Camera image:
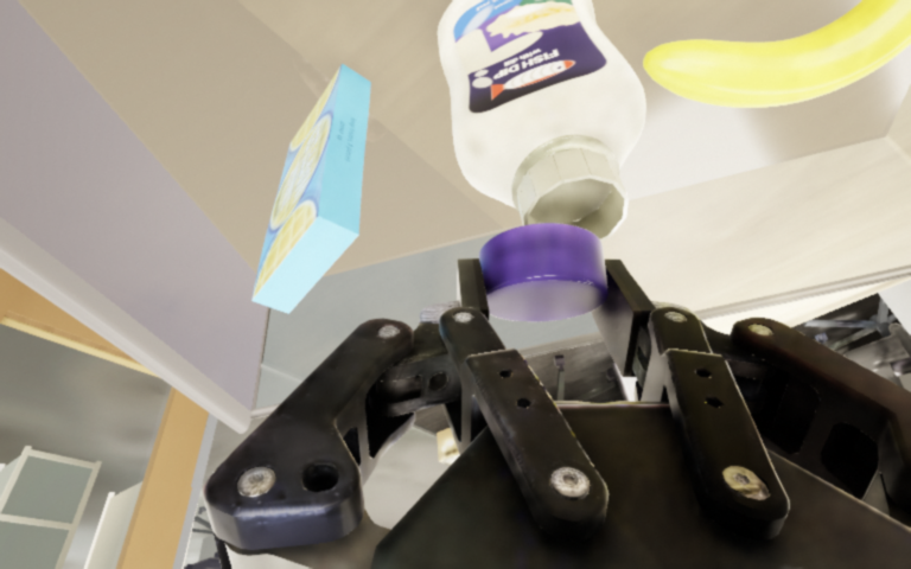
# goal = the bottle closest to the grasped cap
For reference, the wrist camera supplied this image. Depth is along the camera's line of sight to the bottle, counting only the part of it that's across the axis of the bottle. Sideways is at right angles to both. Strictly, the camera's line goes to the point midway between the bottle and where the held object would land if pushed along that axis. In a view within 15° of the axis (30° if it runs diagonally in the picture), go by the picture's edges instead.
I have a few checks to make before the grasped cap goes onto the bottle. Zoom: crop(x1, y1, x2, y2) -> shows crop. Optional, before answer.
crop(360, 50, 690, 380)
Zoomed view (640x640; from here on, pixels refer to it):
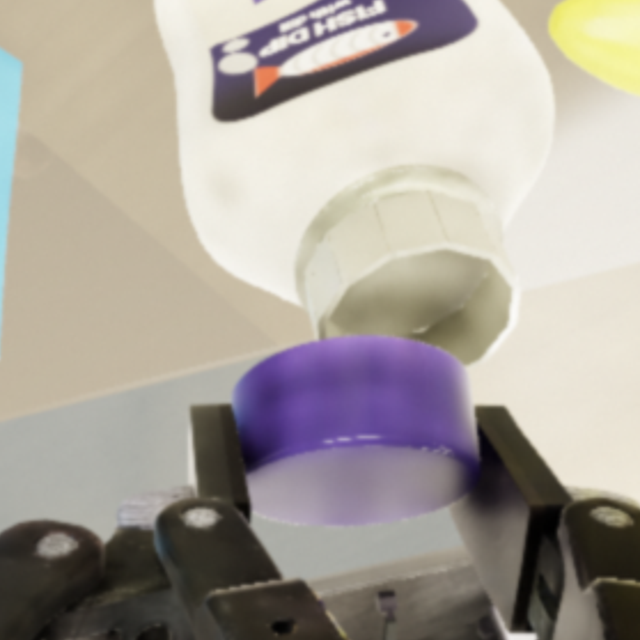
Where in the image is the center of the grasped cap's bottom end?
(346, 393)
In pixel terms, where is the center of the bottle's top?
(418, 325)
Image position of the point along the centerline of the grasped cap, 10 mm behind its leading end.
(350, 447)
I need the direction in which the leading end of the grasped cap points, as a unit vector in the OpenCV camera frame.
[-0.01, -0.93, 0.37]
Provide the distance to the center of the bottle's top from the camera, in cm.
17.9 cm
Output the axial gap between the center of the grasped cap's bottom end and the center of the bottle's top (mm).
12.9 mm
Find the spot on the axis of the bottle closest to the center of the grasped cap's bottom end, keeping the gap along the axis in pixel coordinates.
(436, 377)
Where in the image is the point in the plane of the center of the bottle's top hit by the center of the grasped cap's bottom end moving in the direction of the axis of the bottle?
(332, 340)
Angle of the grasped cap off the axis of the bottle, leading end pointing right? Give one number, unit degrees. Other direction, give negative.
10
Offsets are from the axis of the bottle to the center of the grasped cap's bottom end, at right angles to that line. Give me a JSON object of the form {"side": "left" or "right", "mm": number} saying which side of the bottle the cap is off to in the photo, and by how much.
{"side": "left", "mm": 15.0}
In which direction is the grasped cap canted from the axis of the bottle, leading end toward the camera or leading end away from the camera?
Toward
